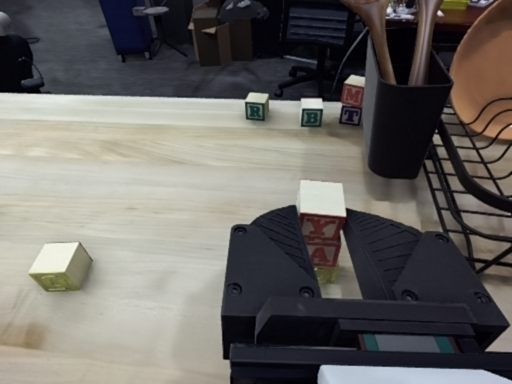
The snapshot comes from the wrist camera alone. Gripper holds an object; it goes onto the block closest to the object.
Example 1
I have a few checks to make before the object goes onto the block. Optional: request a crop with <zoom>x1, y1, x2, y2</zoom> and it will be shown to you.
<zoom>270, 170, 370, 270</zoom>
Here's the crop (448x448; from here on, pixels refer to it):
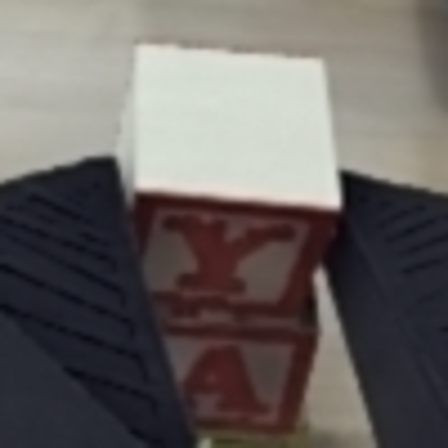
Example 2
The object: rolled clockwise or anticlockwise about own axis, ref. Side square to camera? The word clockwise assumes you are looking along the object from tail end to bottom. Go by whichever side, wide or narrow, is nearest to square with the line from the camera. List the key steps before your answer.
Across its bottom, its midline runs from (112, 225) to (289, 242)
Square to the camera, that would run from (115, 208) to (288, 260)
So it's rolled about 15° anticlockwise
=> anticlockwise
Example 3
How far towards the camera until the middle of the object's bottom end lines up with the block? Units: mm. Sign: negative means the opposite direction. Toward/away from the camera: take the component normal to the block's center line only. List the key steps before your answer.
Bottom at (200, 234), block at (223, 253)
Gap along the axis ≈ 3.1 mm
Pushed straight on, it lands at (198, 246)
Its miss has a component of 3.2 px further from the camera
Scale that way ≈ 4.57 px/mm
Offset = 3.2 / 4.57 = 0.7 mm
=> 0.7
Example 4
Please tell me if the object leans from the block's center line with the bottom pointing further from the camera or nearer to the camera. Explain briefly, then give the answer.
If it were straight, the object would be seen about 42° from end-on
It's seen about 37° from end-on
Its tail end leans 42 - 37 = 5° nearer to the camera, so its bottom points further from the camera
=> further
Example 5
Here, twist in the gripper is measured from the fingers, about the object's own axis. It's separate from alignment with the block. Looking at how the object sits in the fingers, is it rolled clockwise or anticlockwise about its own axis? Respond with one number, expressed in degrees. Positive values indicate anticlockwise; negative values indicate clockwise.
-4
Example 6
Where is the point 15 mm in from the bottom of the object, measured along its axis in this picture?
(216, 178)
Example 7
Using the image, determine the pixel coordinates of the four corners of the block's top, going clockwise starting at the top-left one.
(134, 181), (306, 192), (322, 334), (132, 321)
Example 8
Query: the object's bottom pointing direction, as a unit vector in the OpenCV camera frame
[-0.02, 0.66, 0.75]
